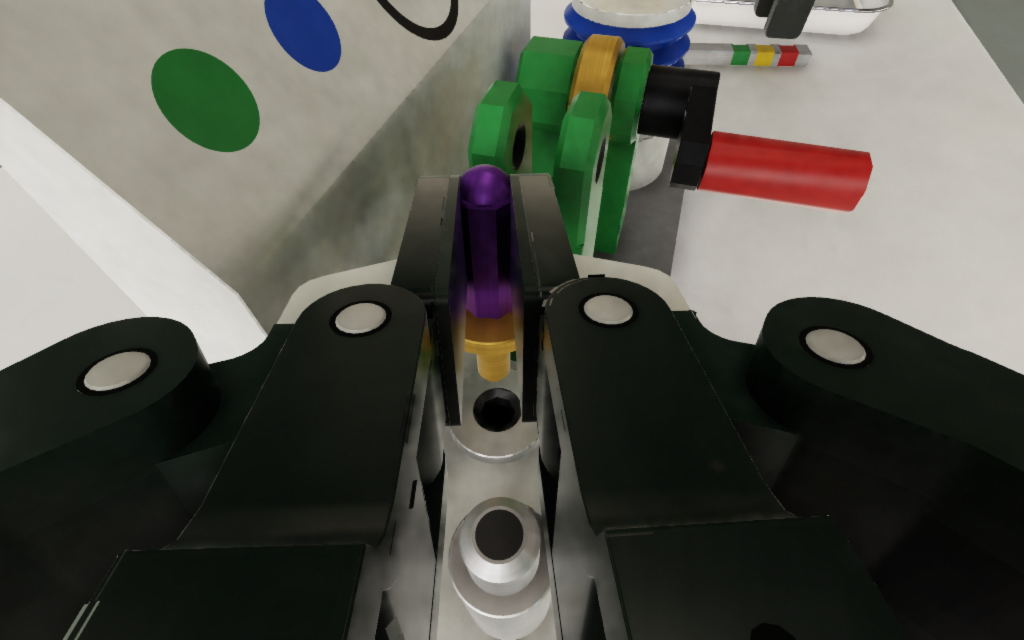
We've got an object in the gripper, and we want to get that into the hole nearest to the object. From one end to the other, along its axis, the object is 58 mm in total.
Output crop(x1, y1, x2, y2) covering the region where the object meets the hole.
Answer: crop(380, 240, 590, 450)
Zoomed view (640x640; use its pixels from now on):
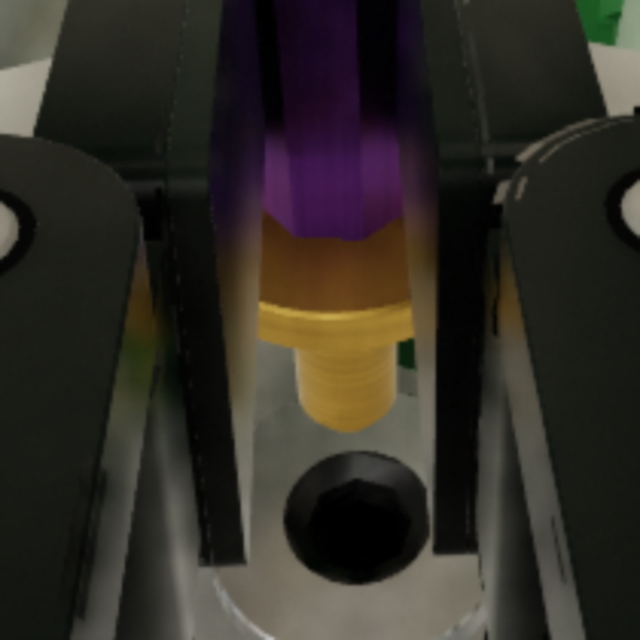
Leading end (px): (348, 409)
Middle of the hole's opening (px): (358, 515)
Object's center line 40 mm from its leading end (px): (330, 45)
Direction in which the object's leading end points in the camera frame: [0.00, 0.65, 0.76]
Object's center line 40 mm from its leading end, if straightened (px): (313, 64)
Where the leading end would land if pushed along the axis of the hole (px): (353, 459)
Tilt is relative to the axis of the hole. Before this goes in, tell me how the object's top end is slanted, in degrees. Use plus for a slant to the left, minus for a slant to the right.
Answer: -2°
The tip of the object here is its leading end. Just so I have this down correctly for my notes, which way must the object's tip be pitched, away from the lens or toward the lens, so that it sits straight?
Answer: Away
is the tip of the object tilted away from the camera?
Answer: no
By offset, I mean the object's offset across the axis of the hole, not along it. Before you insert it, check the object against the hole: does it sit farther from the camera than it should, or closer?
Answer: Farther
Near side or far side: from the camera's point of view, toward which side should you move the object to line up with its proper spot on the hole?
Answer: Near side
